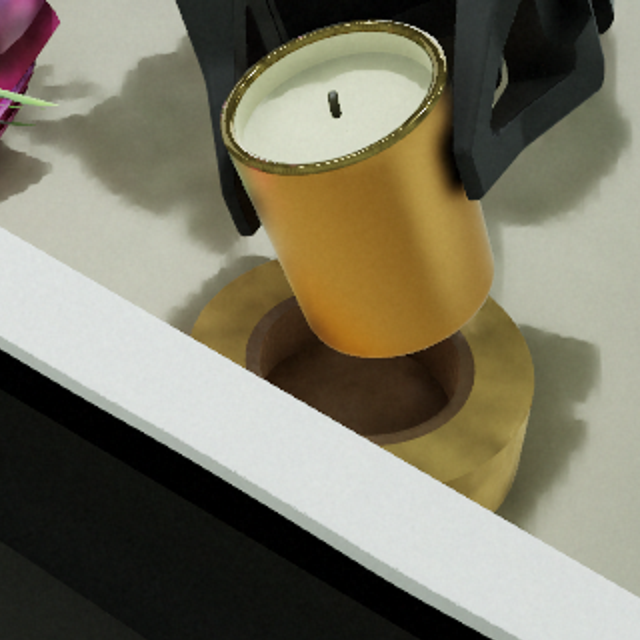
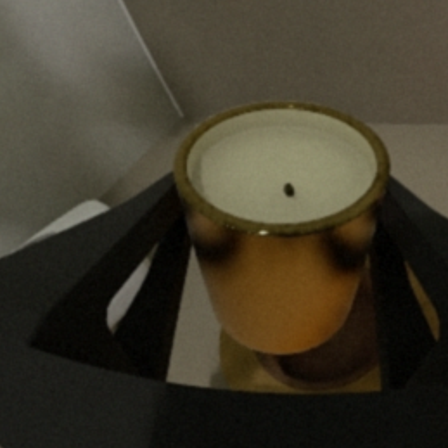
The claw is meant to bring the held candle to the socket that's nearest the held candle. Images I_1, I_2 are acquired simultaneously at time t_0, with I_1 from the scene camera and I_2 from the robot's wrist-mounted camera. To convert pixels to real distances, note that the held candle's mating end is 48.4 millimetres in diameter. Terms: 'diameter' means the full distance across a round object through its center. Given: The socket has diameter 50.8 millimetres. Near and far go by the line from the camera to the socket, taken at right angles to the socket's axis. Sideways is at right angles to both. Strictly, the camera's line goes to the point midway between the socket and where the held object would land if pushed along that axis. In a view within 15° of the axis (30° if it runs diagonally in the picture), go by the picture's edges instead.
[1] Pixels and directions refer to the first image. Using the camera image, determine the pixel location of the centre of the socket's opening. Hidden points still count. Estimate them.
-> x=359, y=361
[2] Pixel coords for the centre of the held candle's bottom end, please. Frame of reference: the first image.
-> x=401, y=293
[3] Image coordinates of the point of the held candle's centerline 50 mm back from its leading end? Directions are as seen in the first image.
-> x=345, y=135
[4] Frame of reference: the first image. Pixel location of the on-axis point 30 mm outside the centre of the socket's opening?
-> x=370, y=273
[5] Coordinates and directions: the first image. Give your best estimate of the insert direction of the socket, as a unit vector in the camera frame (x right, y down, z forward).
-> [0.00, 0.67, 0.74]
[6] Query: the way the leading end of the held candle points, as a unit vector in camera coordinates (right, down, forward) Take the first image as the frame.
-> [0.35, 0.65, 0.68]
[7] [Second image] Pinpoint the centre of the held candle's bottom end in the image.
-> x=281, y=296
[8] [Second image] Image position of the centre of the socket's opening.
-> x=323, y=321
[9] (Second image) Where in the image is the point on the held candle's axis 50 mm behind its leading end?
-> x=281, y=191
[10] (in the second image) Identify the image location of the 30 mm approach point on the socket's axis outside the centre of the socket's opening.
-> x=298, y=283
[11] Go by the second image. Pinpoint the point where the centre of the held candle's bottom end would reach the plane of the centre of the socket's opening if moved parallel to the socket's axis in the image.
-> x=303, y=325
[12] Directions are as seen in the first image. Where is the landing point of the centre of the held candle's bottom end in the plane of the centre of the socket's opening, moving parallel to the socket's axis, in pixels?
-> x=391, y=364
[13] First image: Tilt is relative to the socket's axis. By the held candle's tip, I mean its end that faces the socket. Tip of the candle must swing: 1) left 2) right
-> 1
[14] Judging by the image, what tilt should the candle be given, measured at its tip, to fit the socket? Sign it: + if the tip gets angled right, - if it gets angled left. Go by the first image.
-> -20°
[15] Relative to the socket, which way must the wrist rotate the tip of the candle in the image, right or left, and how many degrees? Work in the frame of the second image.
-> Right, 19 degrees
